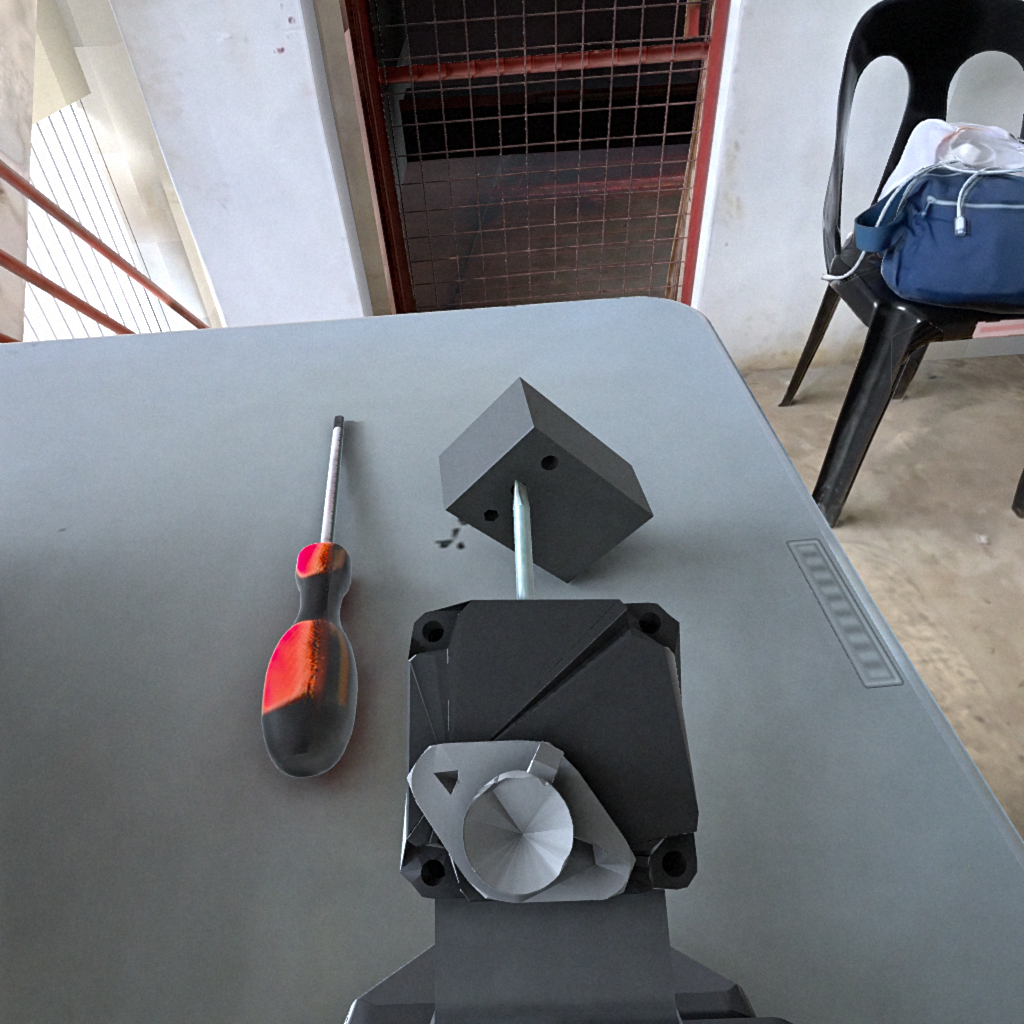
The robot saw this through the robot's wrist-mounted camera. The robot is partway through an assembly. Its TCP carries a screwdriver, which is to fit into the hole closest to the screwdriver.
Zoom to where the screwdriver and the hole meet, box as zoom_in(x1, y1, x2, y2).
zoom_in(460, 460, 580, 580)
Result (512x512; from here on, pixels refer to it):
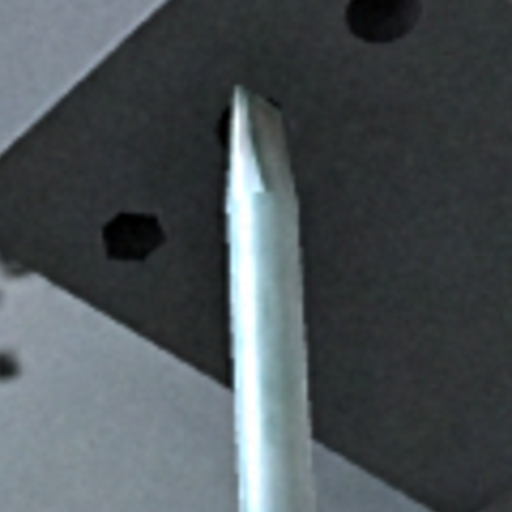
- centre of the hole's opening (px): (254, 127)
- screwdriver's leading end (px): (257, 100)
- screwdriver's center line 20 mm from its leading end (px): (265, 283)
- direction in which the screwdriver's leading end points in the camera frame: [-0.03, -0.78, 0.62]
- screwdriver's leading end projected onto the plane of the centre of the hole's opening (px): (254, 84)
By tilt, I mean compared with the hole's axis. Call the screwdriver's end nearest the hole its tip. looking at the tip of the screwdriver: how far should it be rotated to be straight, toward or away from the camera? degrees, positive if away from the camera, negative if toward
+9°
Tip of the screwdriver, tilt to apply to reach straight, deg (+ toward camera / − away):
-9°
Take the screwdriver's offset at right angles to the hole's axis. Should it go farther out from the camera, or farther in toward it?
Farther out from the camera, 4.8 mm.
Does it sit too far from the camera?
No.
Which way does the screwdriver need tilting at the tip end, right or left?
Left
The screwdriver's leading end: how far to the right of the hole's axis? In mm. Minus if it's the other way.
+0.9
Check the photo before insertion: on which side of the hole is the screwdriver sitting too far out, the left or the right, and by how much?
The right, 0.9 mm
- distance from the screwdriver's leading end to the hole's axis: 4.9 mm
